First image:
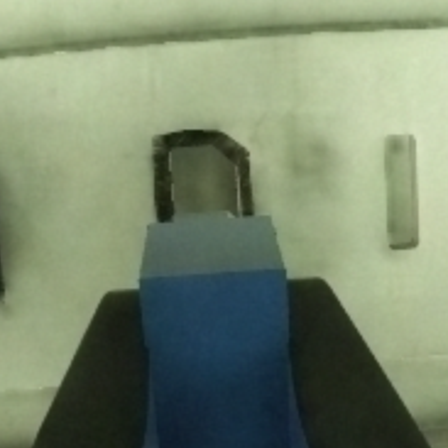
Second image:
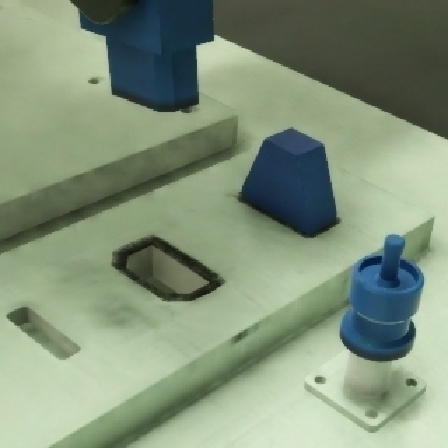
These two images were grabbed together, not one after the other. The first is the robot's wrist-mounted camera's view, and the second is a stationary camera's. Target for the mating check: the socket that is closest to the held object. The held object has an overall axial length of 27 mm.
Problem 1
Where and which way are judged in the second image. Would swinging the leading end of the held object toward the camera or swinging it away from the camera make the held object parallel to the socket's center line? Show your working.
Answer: If it were straight, the held object would be seen about 65° from end-on
It's seen about 71° from end-on
Its tail end leans 71 - 65 = 6° away from the camera, so its leading end points toward the camera
Final answer: Away
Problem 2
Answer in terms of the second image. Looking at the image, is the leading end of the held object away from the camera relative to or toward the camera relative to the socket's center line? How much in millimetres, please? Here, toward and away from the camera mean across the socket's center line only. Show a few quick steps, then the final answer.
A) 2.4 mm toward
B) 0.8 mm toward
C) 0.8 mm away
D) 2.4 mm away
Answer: Leading end at (151, 97), socket at (163, 270)
Gap along the axis ≈ 35.6 mm
Pushed straight in, it lands at (154, 263)
Its miss has a component of 6.8 px away from the camera
Scale that way ≈ 2.87 px/mm
Offset = 6.8 / 2.87 = 2.4 mm
Final answer: D
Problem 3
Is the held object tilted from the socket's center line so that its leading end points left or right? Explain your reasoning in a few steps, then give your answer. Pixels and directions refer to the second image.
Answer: Leading end at (151, 97)
10 mm back along its center line: (147, 39)
If it were straight, that would be at (150, 41)
The difference has a component of 3.2 px left
At about 6.0 px/mm, that's 3.2 / 6.0 = 0.5 mm
Its tail end leans asin(0.5 / 10) = 3° that way, so its leading end points right
Final answer: Right
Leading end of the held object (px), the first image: (215, 285)
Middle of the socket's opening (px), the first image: (207, 208)
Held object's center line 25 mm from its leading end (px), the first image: (220, 384)
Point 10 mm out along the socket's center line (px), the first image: (209, 220)
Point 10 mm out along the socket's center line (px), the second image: (162, 228)
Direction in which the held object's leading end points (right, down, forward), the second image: [-0.03, 0.83, 0.56]
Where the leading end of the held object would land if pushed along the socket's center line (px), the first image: (207, 228)
